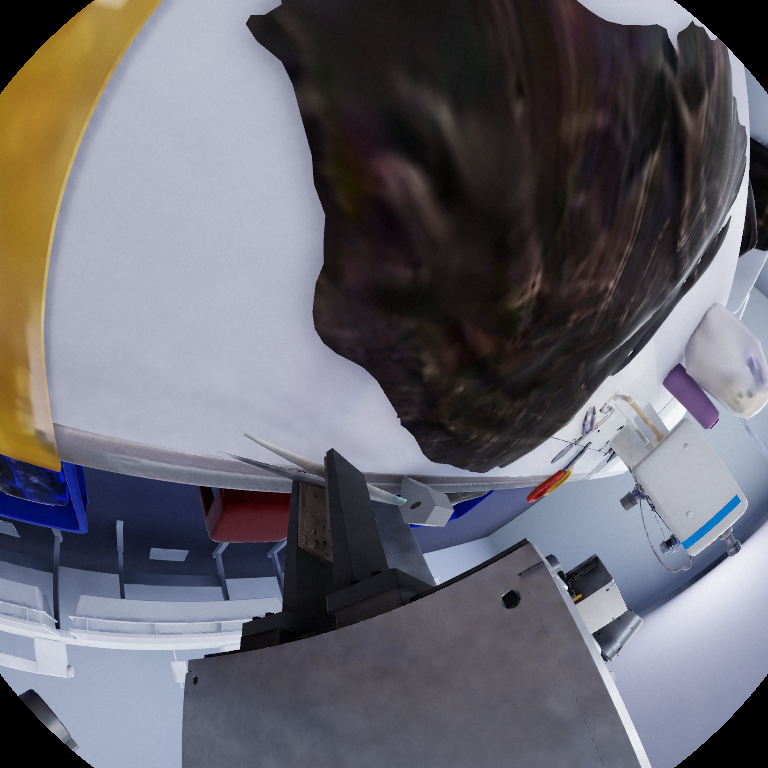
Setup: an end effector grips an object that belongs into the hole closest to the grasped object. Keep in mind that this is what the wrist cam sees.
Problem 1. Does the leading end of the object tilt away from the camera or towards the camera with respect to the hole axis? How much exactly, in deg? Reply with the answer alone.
Away, 2°
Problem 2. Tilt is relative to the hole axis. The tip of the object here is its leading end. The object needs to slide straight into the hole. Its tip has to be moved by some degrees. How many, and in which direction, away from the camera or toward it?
2 degrees, toward the camera.
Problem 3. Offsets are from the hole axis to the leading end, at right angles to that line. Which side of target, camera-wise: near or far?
Near.
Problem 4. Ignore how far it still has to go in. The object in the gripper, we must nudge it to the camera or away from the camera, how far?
Away from the camera, 4.8 mm.
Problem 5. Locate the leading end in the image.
(402, 502)
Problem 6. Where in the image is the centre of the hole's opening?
(415, 505)
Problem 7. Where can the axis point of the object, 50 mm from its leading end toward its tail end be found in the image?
(366, 491)
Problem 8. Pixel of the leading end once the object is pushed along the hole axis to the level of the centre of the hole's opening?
(420, 507)
